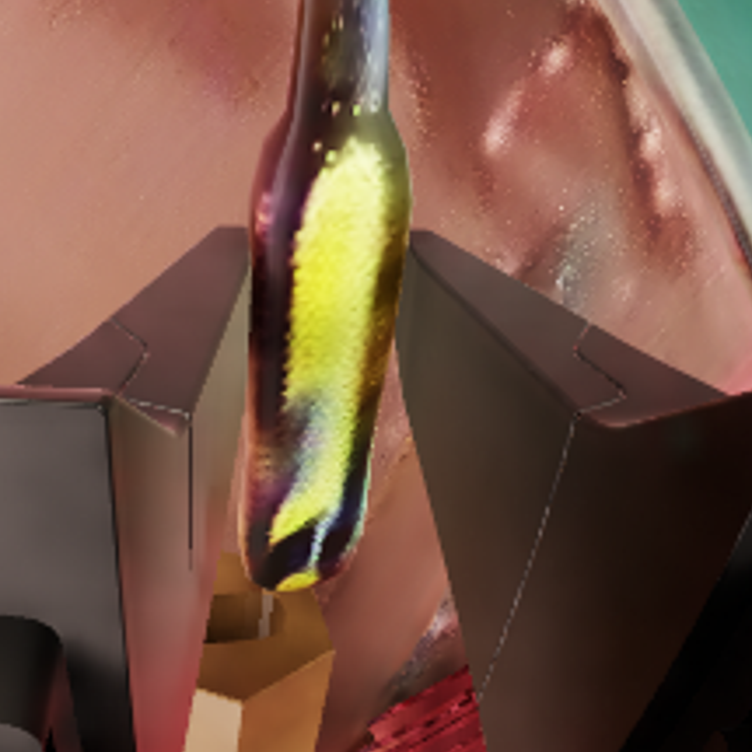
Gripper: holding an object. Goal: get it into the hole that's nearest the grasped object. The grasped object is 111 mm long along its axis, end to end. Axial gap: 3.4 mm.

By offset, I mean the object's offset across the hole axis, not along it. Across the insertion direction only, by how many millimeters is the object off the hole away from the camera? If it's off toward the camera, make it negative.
+7.4 mm
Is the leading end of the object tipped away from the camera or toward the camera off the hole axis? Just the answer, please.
away
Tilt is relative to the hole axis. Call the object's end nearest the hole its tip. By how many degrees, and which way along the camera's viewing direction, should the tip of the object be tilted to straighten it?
14° toward the camera
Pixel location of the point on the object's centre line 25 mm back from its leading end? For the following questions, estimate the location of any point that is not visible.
(305, 487)
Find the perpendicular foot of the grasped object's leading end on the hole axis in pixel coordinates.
(225, 603)
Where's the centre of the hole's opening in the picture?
(223, 617)
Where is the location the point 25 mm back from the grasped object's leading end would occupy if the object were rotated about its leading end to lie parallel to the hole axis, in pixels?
(309, 460)
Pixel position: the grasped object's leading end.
(293, 579)
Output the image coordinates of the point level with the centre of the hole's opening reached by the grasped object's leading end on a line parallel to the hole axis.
(291, 594)
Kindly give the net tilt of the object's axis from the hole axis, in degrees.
14
